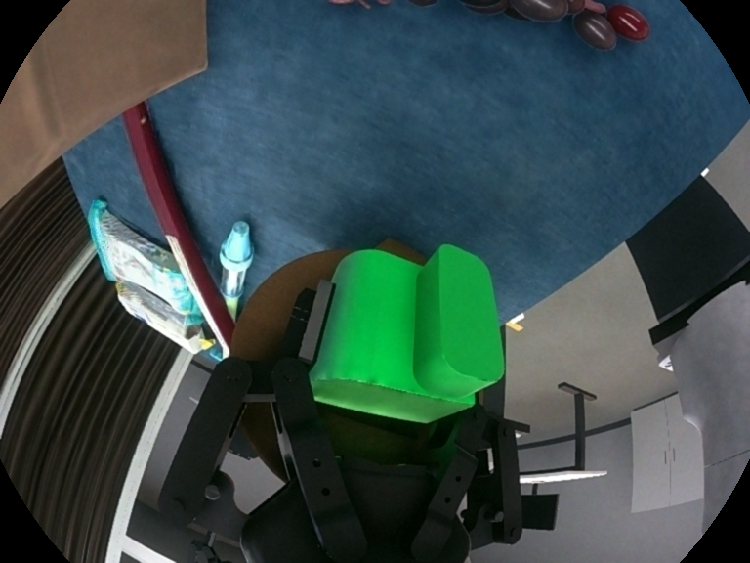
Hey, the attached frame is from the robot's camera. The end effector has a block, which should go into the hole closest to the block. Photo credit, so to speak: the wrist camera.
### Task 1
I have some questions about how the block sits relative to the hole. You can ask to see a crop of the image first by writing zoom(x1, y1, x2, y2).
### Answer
zoom(160, 180, 440, 460)
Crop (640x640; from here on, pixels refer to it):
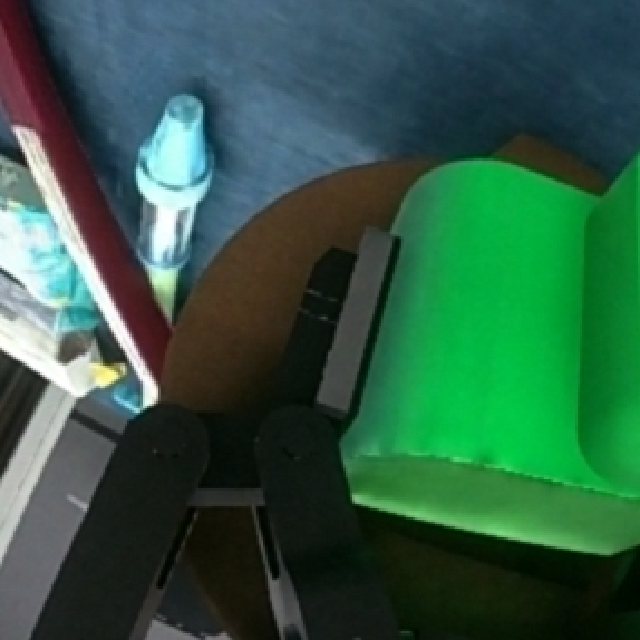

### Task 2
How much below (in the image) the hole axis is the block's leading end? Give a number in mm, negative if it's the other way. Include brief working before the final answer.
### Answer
Leading end at [490, 396], hole at [498, 426]
Gap along the axis ≈ 7.4 mm
Pushed straight in, it lands at [477, 405]
Its miss has a component of 18.6 px toward the top of the picture
Scale that way ≈ 4.16 px/mm
Offset = 18.6 / 4.16 = 4.5 mm
Final answer: -4.5

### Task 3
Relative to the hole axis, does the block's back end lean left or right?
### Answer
left

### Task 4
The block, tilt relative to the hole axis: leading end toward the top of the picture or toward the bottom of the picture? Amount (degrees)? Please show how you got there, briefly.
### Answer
Leading end at [490, 396]
50 mm back along its center line: [607, 275]
If it were straight, that would be at [621, 300]
The difference has a component of 22.8 px toward the top of the picture
At about 5.6 px/mm, that's 22.8 / 5.6 = 4.1 mm
Its back end leans asin(4.1 / 50) = 5° that way, so its leading end points toward the bottom of the picture
Final answer: down, 5 degrees

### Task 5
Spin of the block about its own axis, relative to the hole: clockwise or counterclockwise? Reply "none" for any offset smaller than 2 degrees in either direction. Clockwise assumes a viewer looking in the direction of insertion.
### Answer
counterclockwise

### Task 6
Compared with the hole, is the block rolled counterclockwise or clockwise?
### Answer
counterclockwise

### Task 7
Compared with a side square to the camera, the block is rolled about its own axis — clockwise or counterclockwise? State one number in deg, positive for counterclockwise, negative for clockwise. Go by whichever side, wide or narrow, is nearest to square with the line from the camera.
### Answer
33

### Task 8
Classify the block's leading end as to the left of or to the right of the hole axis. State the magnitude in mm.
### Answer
left, 5.2 mm

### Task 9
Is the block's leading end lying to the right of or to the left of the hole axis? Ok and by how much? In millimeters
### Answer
left, 5.2 mm

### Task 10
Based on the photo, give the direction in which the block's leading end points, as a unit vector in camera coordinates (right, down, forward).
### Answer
[-0.37, 0.57, 0.73]

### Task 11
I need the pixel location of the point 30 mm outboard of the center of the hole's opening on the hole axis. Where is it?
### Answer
[564, 386]

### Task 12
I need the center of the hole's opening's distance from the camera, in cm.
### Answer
15.1 cm

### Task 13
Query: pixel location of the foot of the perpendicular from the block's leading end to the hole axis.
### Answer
[512, 418]
